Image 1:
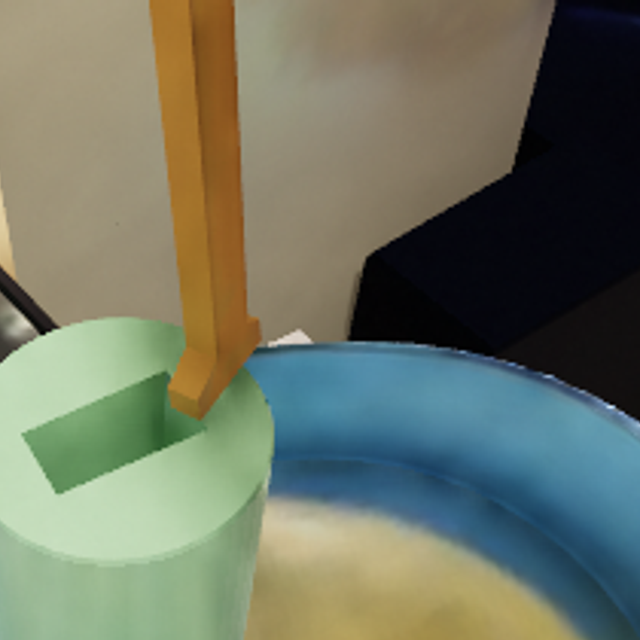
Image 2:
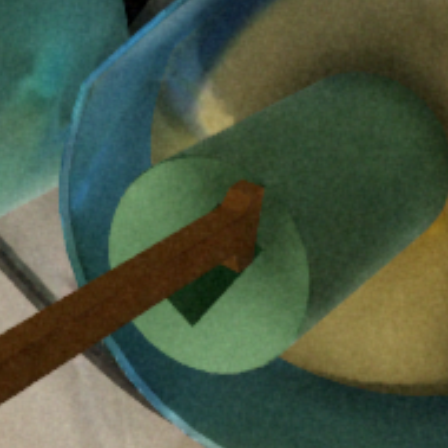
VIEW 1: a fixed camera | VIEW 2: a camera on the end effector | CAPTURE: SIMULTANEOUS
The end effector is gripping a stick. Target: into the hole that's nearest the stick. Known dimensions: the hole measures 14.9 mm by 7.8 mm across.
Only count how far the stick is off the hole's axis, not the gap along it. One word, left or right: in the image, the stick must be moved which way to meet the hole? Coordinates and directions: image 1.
left
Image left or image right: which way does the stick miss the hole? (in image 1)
Image right
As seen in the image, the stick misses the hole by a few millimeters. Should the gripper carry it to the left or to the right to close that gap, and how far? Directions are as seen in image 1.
To the left, 9 mm
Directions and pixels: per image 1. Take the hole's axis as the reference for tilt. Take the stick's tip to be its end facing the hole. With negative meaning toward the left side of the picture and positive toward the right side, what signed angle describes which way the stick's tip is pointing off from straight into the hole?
+6°
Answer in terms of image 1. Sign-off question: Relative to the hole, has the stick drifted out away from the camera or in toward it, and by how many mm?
Out away from the camera, 4 mm
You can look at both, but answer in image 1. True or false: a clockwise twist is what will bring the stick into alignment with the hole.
True
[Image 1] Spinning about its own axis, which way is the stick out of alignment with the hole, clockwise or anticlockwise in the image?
It's out anticlockwise.
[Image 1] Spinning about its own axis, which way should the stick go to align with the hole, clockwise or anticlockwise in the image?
It should go clockwise.
